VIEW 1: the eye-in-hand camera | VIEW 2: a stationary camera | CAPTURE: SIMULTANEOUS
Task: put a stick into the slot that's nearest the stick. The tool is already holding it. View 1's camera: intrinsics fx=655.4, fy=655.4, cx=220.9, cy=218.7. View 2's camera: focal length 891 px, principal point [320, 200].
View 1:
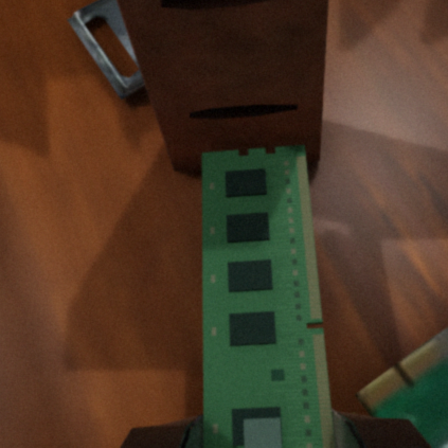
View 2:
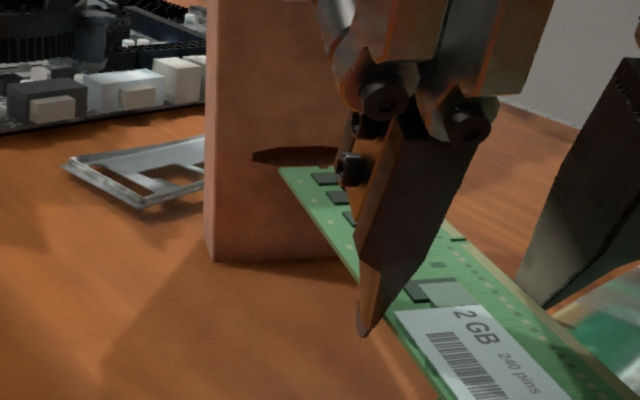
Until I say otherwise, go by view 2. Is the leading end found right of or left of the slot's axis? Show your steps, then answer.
Leading end at [332, 167], slot at [309, 156]
Gap along the axis ≈ 15.1 mm
Pushed straight in, it lands at [318, 149]
Its miss has a component of 9.3 px right
Scale that way ≈ 3.4 px/mm
Offset = 9.3 / 3.4 = 2.7 mm
=> Right

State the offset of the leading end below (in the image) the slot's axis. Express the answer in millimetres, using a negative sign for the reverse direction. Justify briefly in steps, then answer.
Leading end at [332, 167], slot at [309, 156]
Gap along the axis ≈ 15.1 mm
Pushed straight in, it lands at [318, 149]
Its miss has a component of 5.9 px up in the image
Scale that way ≈ 3.28 px/mm
Offset = 5.9 / 3.28 = 1.8 mm
=> -1.8

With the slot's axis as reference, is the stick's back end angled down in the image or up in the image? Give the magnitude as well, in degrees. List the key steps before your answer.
Leading end at [332, 167]
50 mm back along its center line: [392, 236]
If it were straight, that would be at [392, 247]
The difference has a component of 11.2 px up in the image
At about 4.07 px/mm, that's 11.2 / 4.07 = 2.8 mm
Its back end leans asin(2.8 / 50) = 3° that way, so its leading end points down in the image
=> Up, 3°
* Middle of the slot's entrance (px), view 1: [243, 111]
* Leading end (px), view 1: [253, 149]
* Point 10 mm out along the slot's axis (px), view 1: [244, 139]
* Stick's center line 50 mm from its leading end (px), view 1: [259, 310]
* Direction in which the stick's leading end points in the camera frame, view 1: [-0.01, -0.87, 0.49]
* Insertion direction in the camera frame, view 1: [-0.02, -0.90, 0.44]
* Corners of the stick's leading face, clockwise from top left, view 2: [278, 167], [385, 164], [384, 168], [278, 171]
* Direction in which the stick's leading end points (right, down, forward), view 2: [-0.25, -0.34, 0.91]
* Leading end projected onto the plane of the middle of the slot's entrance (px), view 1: [251, 107]
